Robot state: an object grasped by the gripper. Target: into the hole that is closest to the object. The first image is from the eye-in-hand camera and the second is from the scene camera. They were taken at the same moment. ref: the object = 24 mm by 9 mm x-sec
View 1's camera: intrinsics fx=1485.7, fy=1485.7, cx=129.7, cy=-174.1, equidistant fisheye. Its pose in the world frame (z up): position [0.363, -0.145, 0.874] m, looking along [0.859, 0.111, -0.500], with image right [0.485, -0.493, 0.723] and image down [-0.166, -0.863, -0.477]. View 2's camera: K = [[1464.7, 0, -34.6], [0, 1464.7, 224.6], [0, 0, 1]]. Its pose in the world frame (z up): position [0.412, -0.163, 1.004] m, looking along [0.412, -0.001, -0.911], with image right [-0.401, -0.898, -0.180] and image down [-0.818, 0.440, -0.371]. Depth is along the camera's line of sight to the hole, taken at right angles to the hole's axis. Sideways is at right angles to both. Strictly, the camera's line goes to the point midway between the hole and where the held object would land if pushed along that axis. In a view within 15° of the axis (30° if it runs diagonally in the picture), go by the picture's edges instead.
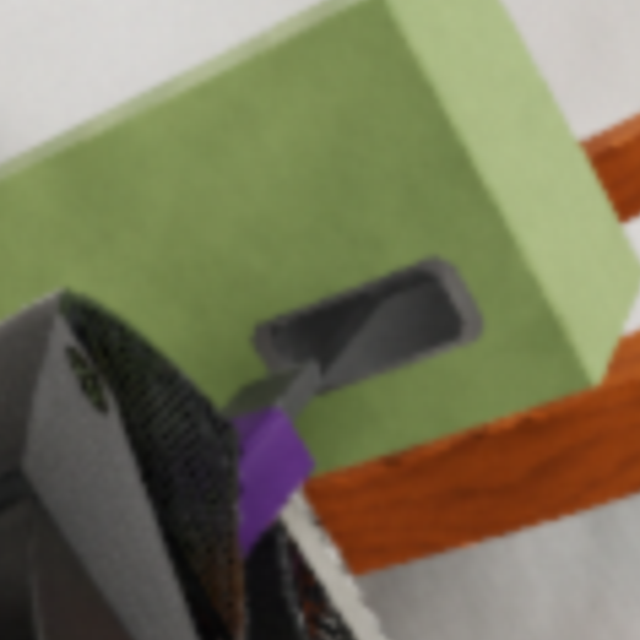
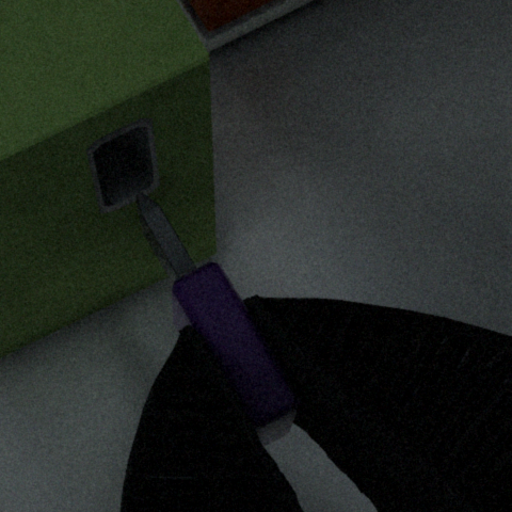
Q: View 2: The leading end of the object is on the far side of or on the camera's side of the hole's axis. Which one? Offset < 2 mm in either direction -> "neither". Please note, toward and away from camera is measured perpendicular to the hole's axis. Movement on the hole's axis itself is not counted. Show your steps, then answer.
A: View 2: leading end at (139, 199), hole at (124, 168)
View 1: leading end at (295, 370), hole at (364, 332)
Let g be the gap along the axis, d the offset away from view 2's camera, and s the offset to the right in view 2
s ≈ -0.5 mm
In view 2 it looks 6.0 mm out along the axis: 0.92 g + 0.4 d = 6.0
In view 1 it looks 8.6 mm out along the axis: 0.58 g + 0.77 d + 0.28 s = 8.6
Solving: g = 2.4 mm, d = 9.6 mm
Answer: far side
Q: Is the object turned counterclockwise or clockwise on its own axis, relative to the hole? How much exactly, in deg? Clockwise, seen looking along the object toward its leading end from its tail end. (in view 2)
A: 1° counterclockwise
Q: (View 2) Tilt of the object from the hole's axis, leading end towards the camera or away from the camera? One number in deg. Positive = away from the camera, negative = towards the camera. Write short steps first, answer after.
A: Leading end at (139, 199)
30 mm back along its center line: (228, 350)
If it were straight, that would be at (222, 350)
The difference has a component of 4.1 px away from the camera
At about 1.65 px/mm, that's 4.1 / 1.65 = 2.5 mm
Its tail end leans asin(2.5 / 30) = 5° that way, so its leading end points towards the camera
Answer: -5
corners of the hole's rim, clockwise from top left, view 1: (263, 329), (432, 264), (471, 334), (300, 394)
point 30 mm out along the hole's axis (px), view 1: (257, 465)
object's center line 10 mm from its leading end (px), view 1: (256, 415)
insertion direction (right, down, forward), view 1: [0.48, -0.17, 0.86]
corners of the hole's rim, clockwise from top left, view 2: (91, 149), (146, 122), (154, 185), (104, 209)
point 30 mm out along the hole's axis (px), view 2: (210, 321)
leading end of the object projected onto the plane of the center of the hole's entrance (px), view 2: (133, 188)
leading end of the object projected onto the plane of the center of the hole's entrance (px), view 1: (302, 361)
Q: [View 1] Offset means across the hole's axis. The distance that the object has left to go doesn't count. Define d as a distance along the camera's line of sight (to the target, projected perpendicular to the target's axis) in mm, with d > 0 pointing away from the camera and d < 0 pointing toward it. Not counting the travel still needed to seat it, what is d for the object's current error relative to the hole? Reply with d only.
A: 8.9
